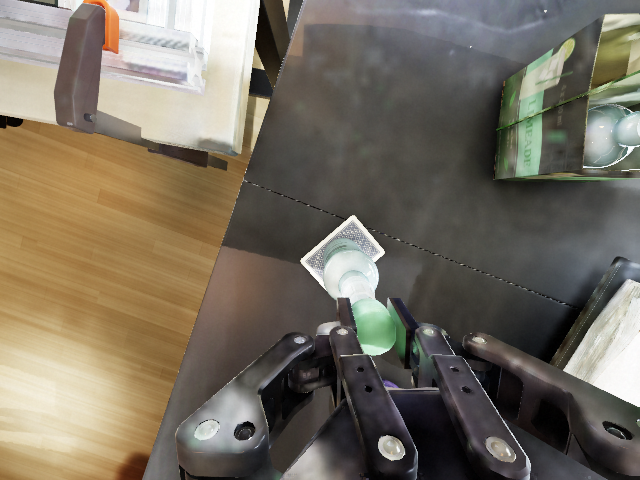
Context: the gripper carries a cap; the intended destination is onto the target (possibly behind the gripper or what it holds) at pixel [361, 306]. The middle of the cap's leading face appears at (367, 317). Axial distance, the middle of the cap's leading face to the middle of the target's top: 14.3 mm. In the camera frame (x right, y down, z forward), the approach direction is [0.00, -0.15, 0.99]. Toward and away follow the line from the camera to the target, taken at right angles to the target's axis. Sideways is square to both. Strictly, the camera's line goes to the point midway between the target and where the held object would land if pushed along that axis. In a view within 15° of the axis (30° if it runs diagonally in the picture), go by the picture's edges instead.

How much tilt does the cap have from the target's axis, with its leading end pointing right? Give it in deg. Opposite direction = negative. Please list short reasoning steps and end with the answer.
Leading end at (367, 317)
20 mm back along its center line: (373, 331)
If it were straight, that would be at (373, 333)
The difference has a component of 0.8 px right
At about 1.86 px/mm, that's 0.8 / 1.86 = 0.4 mm
Its back end leans asin(0.4 / 20) = 1° that way, so its leading end points left
Final answer: -1

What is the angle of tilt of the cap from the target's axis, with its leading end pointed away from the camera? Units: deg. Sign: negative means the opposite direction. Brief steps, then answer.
Leading end at (367, 317)
20 mm back along its center line: (373, 331)
If it were straight, that would be at (373, 333)
The difference has a component of 1.7 px closer to the camera
At about 1.74 px/mm, that's 1.7 / 1.74 = 1.0 mm
Its back end leans asin(1.0 / 20) = 3° that way, so its leading end points farther from the camera
Final answer: 3

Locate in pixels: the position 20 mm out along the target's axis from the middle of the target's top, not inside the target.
(366, 319)

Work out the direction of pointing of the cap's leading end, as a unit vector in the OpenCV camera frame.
[0.00, -0.10, 1.00]

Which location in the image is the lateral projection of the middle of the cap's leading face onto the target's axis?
(365, 315)

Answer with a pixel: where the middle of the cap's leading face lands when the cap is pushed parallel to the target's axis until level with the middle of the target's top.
(363, 308)
